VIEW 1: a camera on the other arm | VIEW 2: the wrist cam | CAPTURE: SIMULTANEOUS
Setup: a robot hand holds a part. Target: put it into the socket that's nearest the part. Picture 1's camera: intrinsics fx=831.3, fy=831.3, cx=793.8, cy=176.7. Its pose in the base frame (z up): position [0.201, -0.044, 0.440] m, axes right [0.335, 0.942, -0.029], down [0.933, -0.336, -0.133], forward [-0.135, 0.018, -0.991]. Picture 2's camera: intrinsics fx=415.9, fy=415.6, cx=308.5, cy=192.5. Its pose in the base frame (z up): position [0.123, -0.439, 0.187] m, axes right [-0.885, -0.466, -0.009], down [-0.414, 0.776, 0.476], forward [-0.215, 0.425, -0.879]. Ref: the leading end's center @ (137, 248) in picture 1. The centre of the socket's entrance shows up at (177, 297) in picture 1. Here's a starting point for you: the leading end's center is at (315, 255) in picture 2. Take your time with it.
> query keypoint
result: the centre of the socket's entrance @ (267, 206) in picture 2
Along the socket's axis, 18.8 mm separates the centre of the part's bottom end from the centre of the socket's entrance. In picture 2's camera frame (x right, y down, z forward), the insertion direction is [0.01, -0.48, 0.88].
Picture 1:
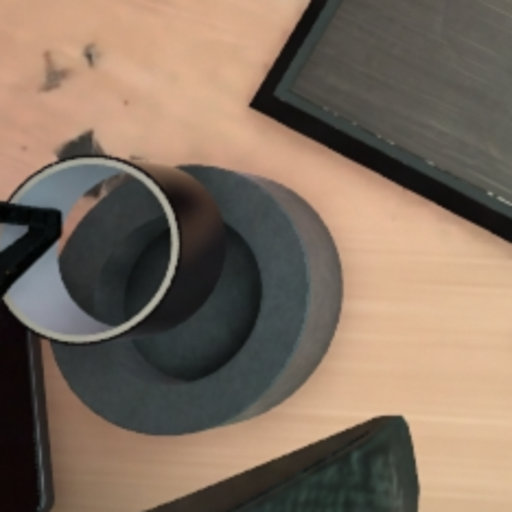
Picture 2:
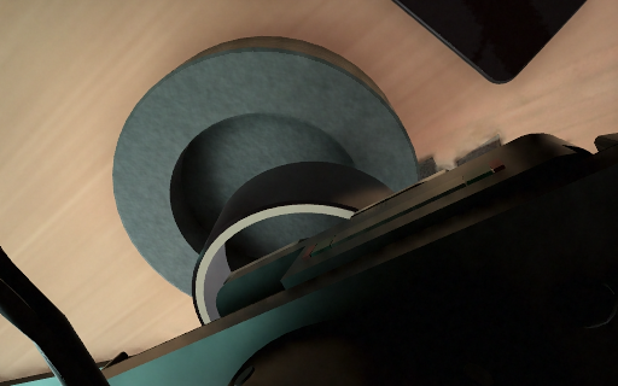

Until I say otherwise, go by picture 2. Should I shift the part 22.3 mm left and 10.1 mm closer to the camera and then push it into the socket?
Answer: Not yet. Tilt the part's back end 4 degrees right, pivoting on its leading end. Then make that move, and guide it straight in.

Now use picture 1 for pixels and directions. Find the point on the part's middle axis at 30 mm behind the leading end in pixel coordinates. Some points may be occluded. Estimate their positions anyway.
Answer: (85, 249)

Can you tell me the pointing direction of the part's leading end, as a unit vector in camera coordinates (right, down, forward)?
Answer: [-0.01, 0.08, 1.00]

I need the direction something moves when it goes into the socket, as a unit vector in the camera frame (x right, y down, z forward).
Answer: [0.03, 0.13, 0.99]

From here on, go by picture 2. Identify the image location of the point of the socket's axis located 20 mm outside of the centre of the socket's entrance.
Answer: (262, 232)

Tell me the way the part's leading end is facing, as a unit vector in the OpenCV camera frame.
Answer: [0.07, -0.47, 0.88]

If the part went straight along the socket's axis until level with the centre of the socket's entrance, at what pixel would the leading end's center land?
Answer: (315, 230)

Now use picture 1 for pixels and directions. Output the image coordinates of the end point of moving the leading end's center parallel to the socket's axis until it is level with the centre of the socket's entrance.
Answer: (167, 250)

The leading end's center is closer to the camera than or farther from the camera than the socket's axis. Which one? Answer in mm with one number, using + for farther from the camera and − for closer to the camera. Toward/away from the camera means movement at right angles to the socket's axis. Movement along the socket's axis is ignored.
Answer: 7.9

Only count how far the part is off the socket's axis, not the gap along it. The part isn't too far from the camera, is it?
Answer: Yes, it is.

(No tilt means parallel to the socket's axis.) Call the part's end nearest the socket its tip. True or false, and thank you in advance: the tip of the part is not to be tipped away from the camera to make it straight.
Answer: True
